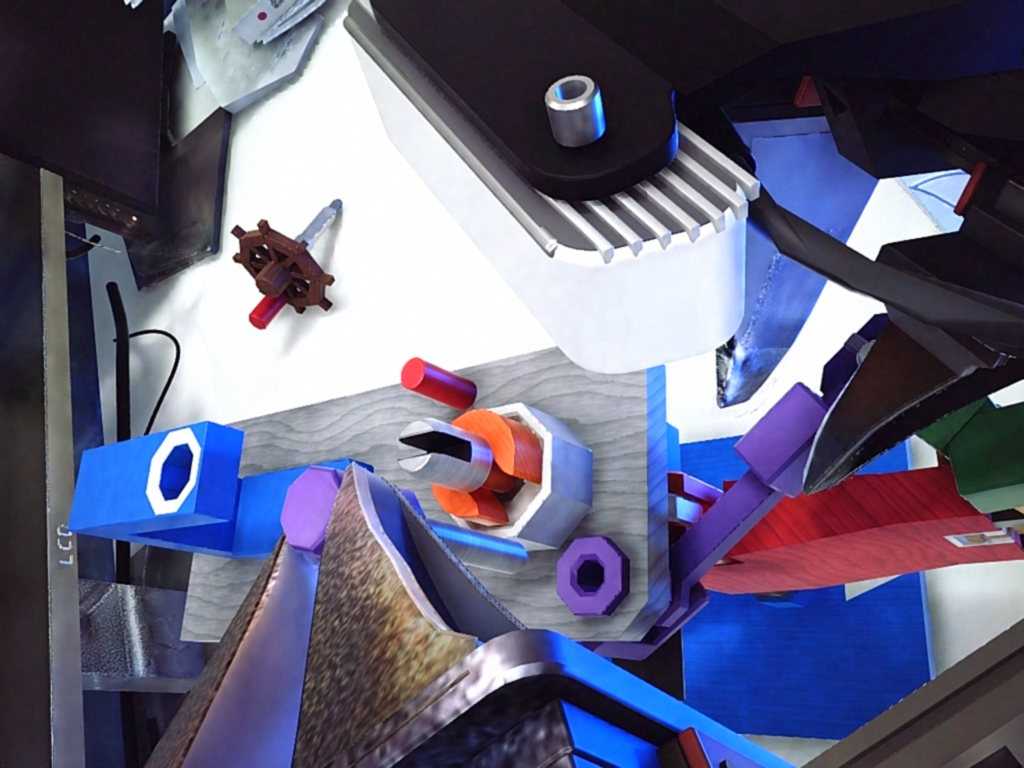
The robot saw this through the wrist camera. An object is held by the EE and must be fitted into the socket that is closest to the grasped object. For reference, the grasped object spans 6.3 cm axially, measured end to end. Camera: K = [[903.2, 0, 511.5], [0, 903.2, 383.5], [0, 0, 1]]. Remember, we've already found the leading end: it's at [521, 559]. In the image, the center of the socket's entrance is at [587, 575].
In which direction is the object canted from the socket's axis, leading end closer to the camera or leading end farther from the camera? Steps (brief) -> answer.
If it were straight, the object would be seen about 38° from end-on
It's seen about 34° from end-on
Its tail end leans 38 - 34 = 4° closer to the camera, so its leading end points farther from the camera
Answer: farther
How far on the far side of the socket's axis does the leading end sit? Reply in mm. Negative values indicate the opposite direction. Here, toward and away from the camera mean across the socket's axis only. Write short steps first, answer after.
Leading end at [521, 559], socket at [587, 575]
Gap along the axis ≈ 23.0 mm
Pushed straight in, it lands at [579, 573]
Its miss has a component of 8.1 px farther from the camera
Scale that way ≈ 3.55 px/mm
Offset = 8.1 / 3.55 = 2.3 mm
Answer: 2.3
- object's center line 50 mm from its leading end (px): [364, 521]
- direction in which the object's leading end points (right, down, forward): [0.56, 0.29, 0.78]
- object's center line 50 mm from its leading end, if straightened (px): [350, 520]
